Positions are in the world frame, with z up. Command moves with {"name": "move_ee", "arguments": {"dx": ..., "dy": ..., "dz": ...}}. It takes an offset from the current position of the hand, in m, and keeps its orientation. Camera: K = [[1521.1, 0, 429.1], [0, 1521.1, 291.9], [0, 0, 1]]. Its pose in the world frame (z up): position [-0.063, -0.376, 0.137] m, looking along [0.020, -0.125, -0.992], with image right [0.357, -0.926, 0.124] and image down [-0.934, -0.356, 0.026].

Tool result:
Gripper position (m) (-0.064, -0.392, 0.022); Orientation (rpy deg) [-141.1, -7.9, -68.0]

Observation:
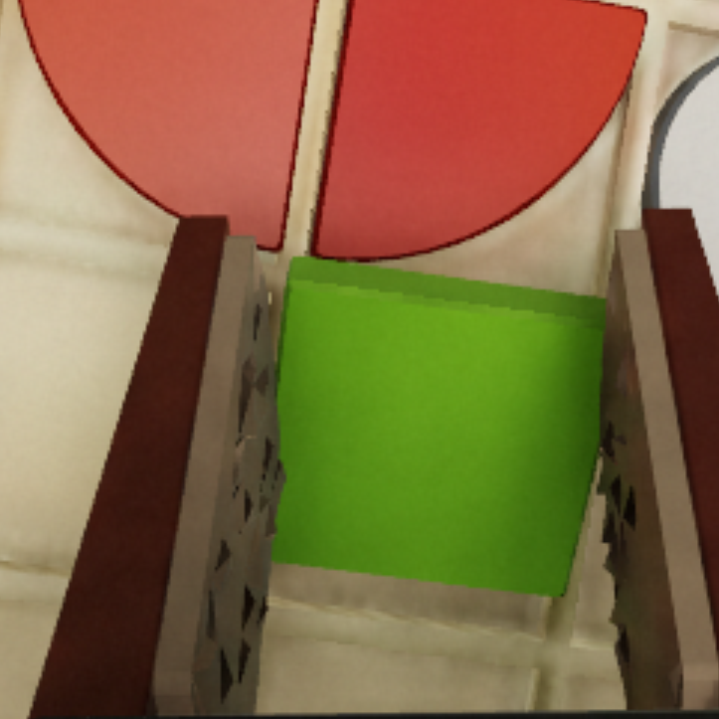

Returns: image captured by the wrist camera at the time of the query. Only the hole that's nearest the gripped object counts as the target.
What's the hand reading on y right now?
-0.392 m
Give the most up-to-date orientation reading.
[-141.1, -7.9, -68.0]
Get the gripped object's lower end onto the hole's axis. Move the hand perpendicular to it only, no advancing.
{"name": "move_ee", "arguments": {"dx": -0.005, "dy": -0.002, "dz": 0.000}}
